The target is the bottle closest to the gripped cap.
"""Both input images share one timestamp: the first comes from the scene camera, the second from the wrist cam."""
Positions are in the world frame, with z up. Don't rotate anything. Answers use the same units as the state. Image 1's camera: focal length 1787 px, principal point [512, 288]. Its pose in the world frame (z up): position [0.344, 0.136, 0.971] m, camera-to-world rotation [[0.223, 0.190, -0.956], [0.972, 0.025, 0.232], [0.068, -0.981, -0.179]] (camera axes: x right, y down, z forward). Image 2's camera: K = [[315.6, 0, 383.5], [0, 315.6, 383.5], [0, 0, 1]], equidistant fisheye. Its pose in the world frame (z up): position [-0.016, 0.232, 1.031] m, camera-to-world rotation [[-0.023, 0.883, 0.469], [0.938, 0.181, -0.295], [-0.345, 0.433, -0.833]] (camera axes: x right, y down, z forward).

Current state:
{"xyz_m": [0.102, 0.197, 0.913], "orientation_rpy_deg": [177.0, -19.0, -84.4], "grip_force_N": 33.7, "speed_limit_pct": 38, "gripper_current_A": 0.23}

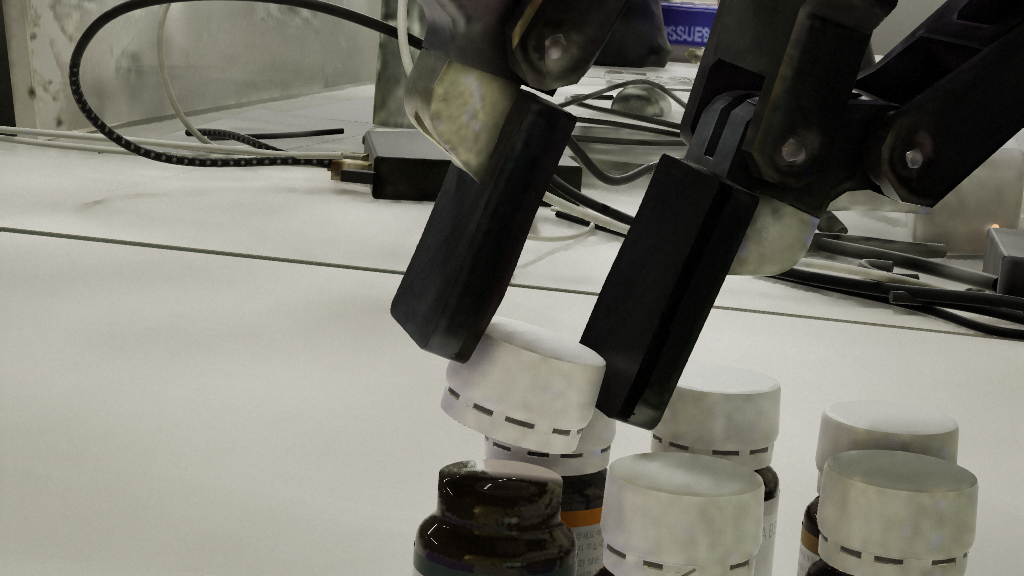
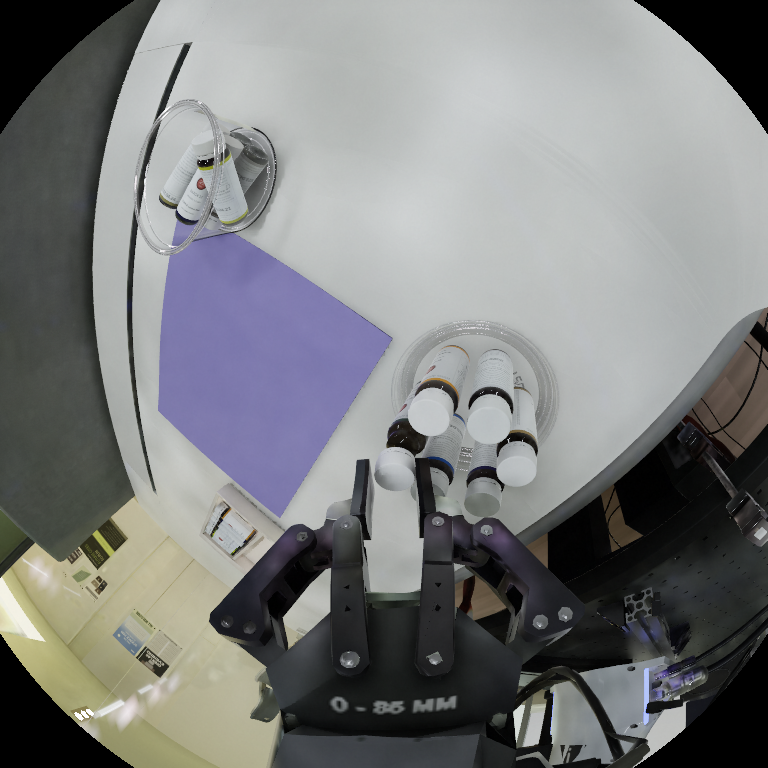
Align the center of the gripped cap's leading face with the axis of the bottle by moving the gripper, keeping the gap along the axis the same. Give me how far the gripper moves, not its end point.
[-0.002, 0.000, 0.000]

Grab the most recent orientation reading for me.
[177.0, -19.0, -84.4]

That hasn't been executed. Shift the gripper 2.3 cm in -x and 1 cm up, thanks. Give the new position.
[0.079, 0.197, 0.923]
